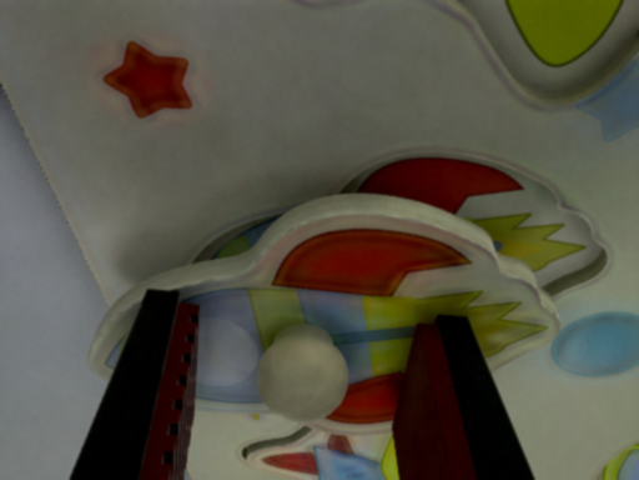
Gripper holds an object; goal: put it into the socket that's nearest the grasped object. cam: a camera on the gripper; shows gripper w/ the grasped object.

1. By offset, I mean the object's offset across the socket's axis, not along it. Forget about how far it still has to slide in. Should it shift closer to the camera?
No
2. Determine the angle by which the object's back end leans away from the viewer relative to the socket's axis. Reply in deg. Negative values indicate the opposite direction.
-3.7
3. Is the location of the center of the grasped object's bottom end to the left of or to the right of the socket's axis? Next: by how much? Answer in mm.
Left, 11 mm
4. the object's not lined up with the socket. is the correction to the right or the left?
to the right
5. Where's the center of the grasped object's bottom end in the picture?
[323, 319]
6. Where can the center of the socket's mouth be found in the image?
[393, 269]
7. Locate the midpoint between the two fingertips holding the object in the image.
[301, 376]
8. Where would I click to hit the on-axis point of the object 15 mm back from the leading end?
[324, 396]
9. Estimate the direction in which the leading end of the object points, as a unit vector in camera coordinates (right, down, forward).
[-0.01, -0.63, 0.78]
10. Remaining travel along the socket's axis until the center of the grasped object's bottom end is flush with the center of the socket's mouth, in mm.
15 mm
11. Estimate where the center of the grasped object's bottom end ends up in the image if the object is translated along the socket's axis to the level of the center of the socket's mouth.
[325, 254]
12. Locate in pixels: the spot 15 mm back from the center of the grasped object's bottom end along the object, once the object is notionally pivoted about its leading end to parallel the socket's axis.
[322, 401]
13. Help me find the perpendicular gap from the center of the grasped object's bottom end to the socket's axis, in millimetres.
12 mm
